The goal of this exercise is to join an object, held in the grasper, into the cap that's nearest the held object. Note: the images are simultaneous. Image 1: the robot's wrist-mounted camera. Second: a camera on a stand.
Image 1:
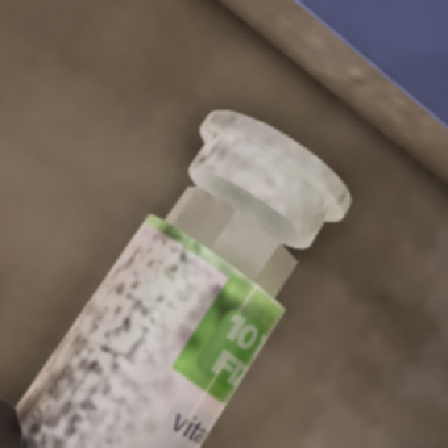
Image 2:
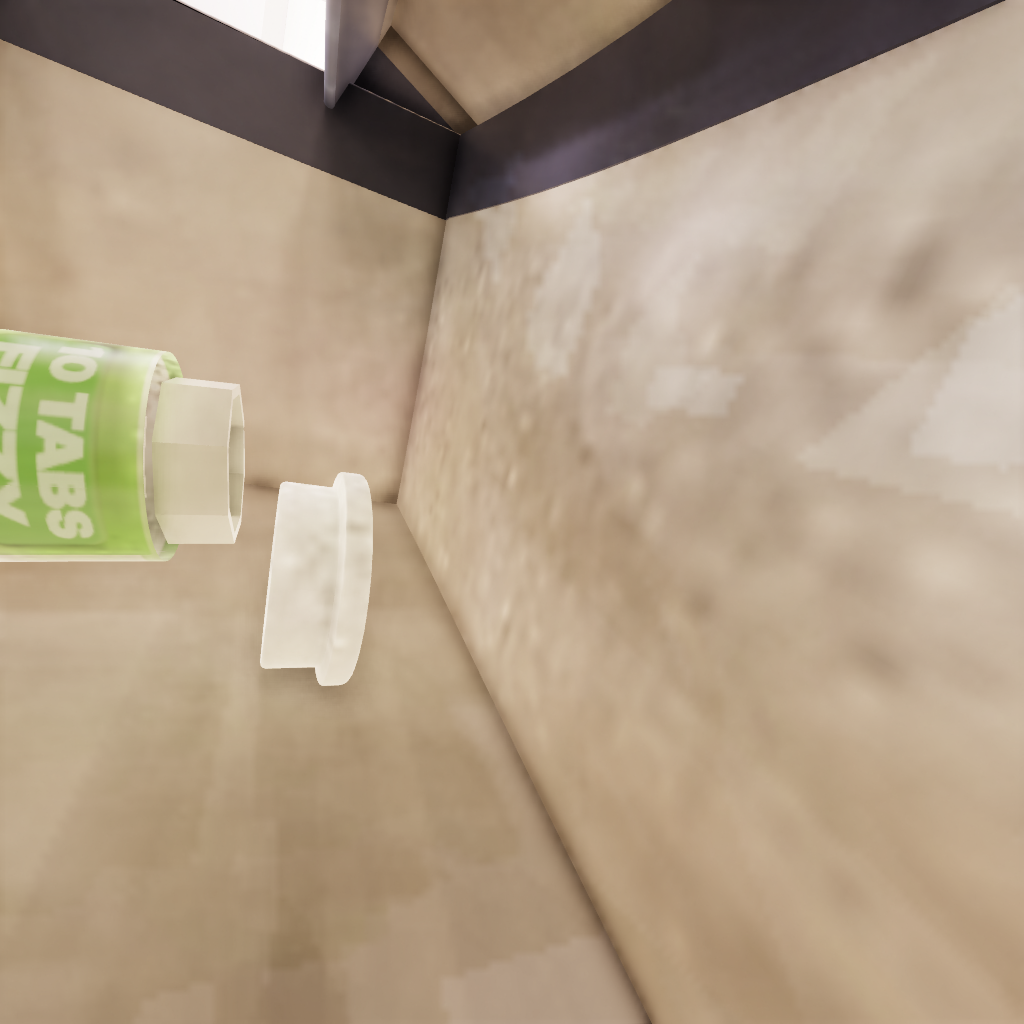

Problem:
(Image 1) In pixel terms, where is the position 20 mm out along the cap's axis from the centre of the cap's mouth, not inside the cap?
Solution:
(192,296)
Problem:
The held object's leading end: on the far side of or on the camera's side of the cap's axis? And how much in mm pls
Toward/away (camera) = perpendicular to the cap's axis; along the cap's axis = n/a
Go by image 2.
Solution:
Camera's side, 2.1 mm
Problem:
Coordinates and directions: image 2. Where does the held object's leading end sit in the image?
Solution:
(237,462)
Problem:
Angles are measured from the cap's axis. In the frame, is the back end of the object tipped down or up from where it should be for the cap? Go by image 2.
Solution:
down
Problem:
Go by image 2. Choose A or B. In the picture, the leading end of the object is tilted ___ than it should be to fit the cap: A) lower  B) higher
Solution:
B
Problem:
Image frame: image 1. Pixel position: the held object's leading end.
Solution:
(242,223)
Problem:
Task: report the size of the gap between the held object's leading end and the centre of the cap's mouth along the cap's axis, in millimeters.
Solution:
6.1 mm
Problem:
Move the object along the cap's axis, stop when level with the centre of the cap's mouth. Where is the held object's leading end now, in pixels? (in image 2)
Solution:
(282,468)
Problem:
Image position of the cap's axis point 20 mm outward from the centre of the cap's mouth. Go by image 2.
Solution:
(112,566)
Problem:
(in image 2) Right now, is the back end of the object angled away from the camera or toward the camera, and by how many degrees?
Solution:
Away from the camera, 2 degrees
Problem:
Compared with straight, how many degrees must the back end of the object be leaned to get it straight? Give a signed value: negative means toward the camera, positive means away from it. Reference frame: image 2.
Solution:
-2°
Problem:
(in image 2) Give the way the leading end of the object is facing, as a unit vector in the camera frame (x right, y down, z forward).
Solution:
[0.91, 0.02, 0.41]
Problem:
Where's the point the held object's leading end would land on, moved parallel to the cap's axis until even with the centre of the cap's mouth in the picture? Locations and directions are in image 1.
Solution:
(260,194)
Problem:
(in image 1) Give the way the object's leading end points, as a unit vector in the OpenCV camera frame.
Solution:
[0.56, -0.77, 0.29]
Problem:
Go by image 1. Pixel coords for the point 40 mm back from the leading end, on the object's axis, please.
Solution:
(107,423)
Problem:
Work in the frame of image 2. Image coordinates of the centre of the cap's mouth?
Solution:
(271,572)
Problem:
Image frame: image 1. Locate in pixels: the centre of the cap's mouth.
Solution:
(247,208)
